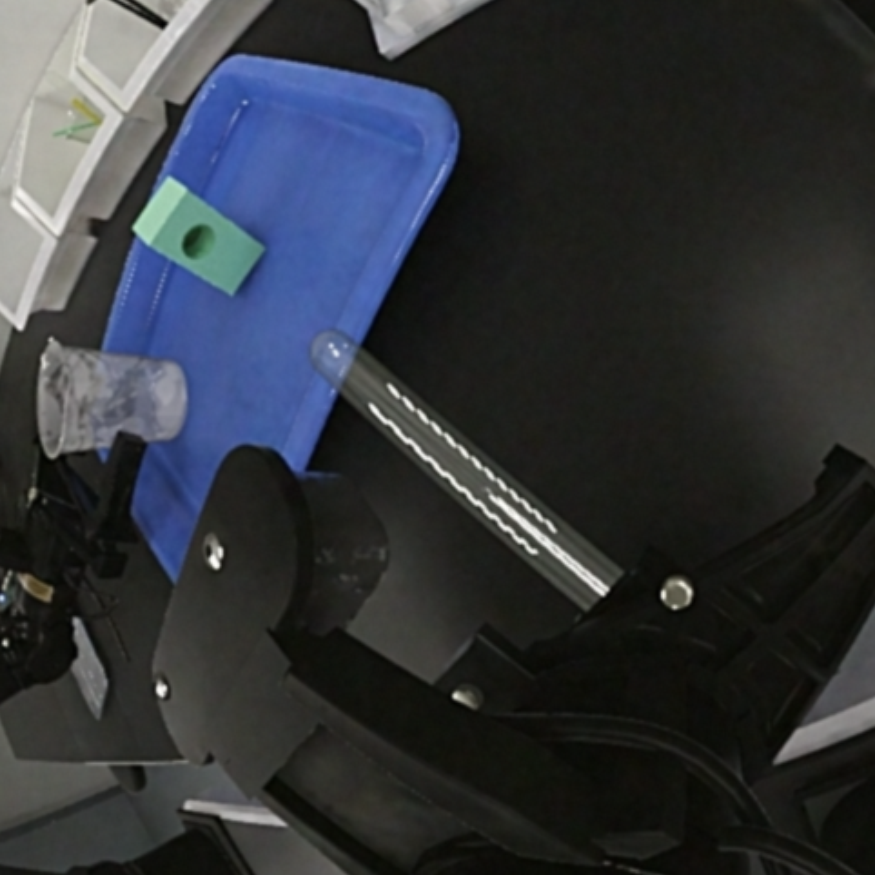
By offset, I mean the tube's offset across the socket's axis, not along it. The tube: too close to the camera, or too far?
Too close
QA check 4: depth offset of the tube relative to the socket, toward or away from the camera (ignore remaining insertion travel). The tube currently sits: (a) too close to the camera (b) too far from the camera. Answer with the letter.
a
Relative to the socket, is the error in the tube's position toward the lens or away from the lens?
Toward the lens
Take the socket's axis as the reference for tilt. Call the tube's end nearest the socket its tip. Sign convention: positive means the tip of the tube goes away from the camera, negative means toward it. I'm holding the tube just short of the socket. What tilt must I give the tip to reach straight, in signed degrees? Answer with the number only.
10
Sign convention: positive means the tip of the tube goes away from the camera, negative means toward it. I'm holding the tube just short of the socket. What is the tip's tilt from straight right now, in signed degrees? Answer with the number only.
-10
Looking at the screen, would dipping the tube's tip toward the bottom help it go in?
Yes
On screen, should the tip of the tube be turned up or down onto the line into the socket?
down
